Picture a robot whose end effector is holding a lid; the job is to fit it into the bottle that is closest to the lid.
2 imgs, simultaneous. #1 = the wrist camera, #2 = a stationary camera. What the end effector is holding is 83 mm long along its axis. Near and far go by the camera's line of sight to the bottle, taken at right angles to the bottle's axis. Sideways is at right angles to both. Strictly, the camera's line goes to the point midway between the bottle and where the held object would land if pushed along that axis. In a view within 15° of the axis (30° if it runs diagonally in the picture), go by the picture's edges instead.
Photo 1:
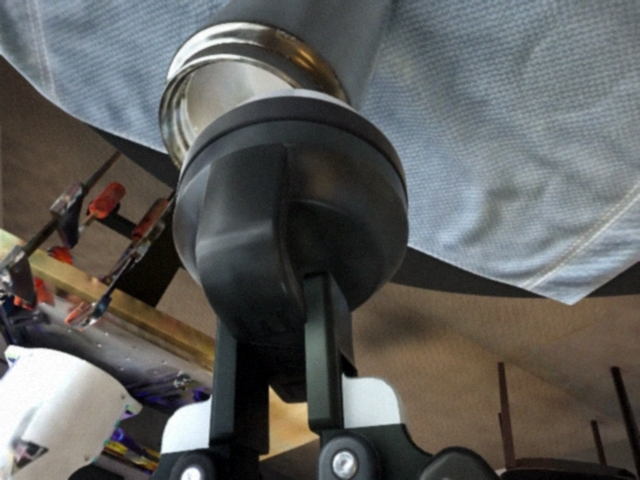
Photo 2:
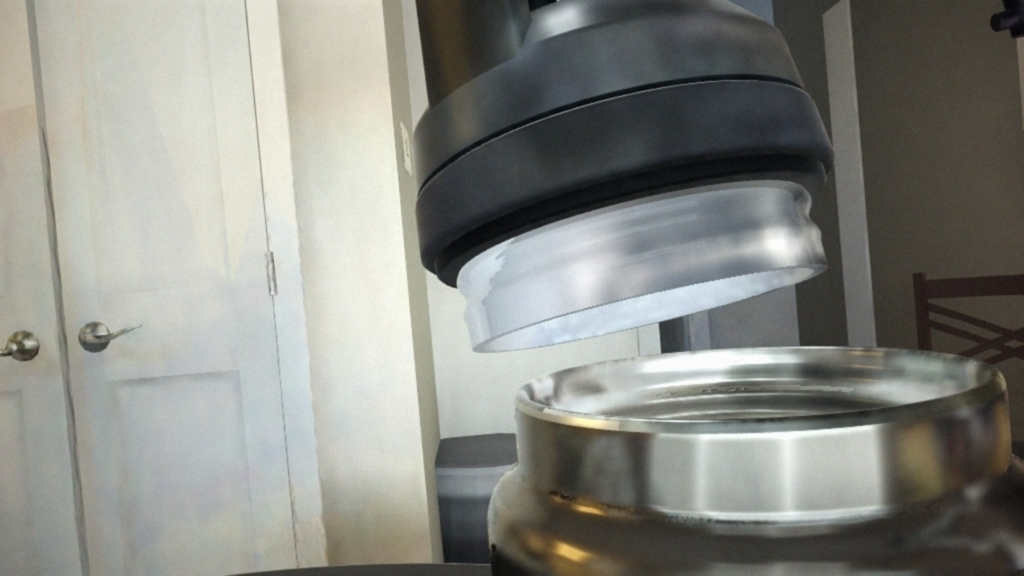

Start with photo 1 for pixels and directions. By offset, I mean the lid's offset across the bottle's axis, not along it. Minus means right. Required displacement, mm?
23 mm

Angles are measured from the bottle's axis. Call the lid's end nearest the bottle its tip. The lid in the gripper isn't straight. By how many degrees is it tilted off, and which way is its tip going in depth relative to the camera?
7°, tip away from the camera

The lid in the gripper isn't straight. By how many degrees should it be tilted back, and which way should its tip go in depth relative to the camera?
7°, tip toward the camera

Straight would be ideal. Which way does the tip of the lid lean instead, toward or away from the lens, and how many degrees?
Away from the lens, 7°

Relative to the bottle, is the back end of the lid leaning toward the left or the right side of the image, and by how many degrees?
Toward the right side, 10 degrees

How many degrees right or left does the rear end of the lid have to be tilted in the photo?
10° left.

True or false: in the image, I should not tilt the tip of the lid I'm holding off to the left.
True
